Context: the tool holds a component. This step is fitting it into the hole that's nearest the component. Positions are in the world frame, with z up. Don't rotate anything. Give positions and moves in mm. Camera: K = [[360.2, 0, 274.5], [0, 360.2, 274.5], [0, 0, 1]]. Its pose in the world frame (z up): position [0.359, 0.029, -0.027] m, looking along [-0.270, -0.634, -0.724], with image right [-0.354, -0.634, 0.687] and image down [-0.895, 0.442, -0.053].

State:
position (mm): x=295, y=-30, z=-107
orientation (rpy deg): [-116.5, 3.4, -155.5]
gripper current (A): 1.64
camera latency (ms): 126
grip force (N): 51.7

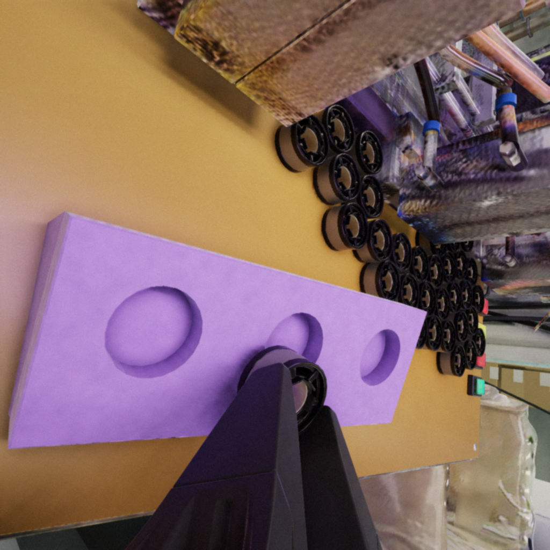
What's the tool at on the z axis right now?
-107
